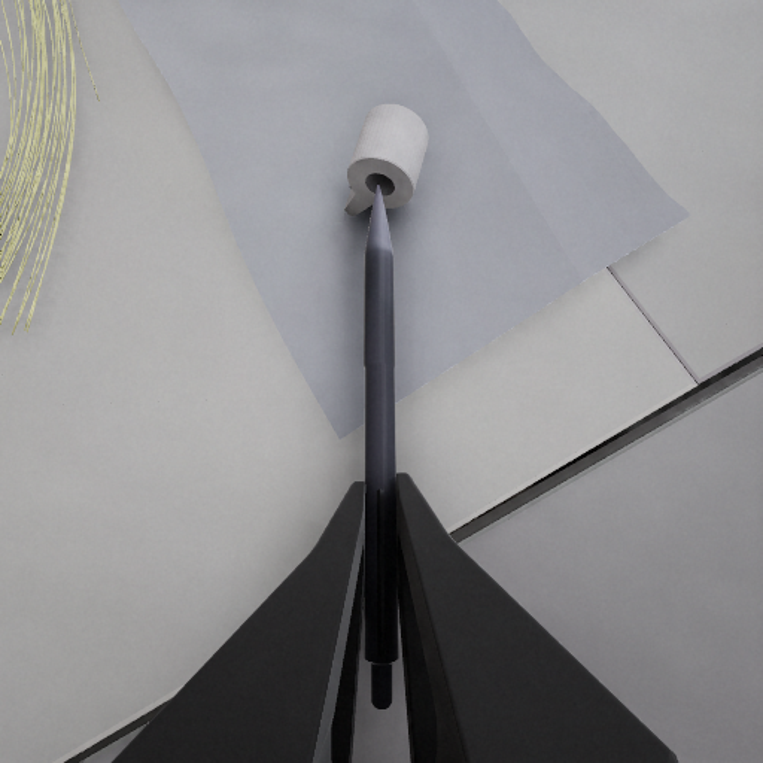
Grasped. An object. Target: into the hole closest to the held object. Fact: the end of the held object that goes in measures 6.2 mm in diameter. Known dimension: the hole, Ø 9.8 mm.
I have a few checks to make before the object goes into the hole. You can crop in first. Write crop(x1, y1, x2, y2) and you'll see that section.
crop(290, 120, 440, 270)
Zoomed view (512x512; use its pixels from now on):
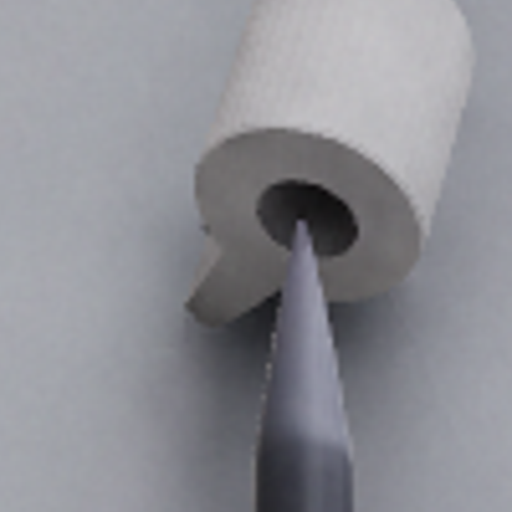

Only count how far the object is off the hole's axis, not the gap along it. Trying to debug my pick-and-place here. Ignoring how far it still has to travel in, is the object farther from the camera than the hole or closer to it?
Closer
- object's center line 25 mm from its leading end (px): [303, 461]
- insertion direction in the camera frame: [0.25, -0.93, 0.26]

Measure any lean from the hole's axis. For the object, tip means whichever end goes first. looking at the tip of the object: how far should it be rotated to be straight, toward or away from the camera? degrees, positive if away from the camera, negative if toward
-3°

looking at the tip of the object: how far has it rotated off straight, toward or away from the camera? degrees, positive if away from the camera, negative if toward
+3°
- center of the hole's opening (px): [307, 220]
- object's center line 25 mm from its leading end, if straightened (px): [228, 454]
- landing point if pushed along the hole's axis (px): [306, 205]

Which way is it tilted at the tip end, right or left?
left

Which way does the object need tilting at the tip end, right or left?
Right
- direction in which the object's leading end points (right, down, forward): [-0.01, -0.96, 0.27]
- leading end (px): [301, 222]
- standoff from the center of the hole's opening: 2 mm
